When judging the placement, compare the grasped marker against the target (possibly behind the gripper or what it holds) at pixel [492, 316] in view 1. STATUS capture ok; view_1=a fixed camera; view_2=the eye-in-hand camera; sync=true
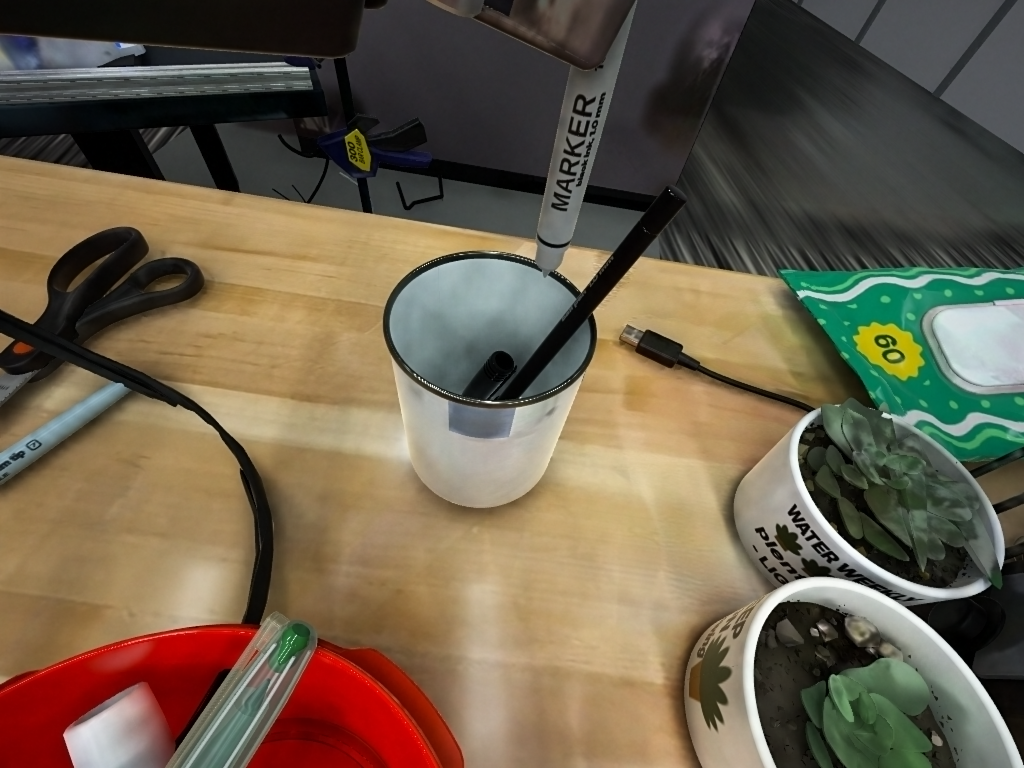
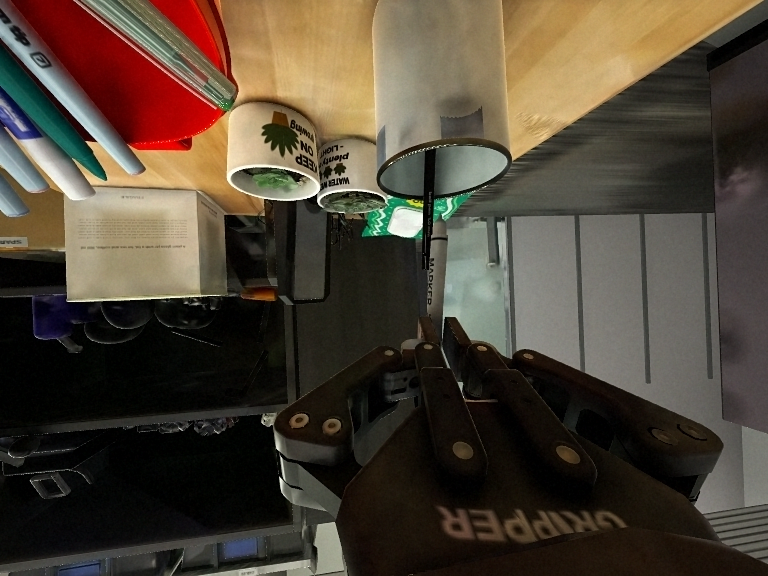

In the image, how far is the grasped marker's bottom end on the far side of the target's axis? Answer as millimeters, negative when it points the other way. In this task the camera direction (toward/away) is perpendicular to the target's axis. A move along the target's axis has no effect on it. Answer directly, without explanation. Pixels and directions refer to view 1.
7
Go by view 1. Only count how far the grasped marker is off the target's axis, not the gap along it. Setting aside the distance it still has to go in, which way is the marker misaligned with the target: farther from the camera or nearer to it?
Farther
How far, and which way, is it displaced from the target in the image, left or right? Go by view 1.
15 mm right
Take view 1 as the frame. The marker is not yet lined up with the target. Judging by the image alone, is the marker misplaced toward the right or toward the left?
Toward the right
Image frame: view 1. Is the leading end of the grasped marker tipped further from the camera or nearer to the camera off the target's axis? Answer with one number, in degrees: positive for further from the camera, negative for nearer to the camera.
5.4
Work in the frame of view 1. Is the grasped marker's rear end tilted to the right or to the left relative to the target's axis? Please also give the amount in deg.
1.0° right
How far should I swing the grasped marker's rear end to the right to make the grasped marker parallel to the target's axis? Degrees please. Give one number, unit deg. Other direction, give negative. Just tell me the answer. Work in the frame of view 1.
-1.0
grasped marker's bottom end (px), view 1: [544, 276]
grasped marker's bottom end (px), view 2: [440, 212]
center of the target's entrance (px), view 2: [440, 179]
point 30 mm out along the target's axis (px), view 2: [443, 230]
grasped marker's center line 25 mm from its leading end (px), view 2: [438, 251]
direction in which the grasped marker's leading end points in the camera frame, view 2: [0.05, -1.00, 0.02]
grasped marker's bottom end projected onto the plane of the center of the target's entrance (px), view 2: [439, 189]
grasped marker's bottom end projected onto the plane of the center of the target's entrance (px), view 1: [538, 308]
